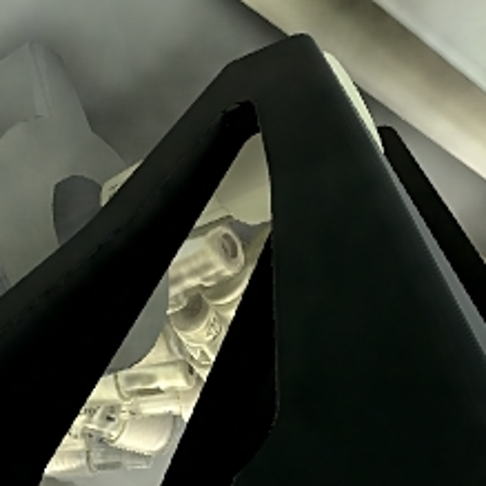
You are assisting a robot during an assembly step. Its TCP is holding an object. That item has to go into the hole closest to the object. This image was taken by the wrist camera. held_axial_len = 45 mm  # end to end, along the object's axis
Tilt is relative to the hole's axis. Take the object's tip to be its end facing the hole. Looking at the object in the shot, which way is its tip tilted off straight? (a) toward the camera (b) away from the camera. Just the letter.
b

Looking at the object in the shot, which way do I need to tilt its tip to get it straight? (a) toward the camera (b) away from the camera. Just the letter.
a
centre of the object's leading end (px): [123, 218]
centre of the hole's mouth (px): [93, 231]
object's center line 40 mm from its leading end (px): [326, 120]
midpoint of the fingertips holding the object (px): [312, 100]
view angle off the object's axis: 55°
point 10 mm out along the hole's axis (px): [137, 210]
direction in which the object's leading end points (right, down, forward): [-0.80, 0.44, 0.41]
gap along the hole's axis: 6.4 mm
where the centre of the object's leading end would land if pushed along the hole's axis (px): [95, 231]
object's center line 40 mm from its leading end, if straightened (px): [329, 119]
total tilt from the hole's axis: 3°
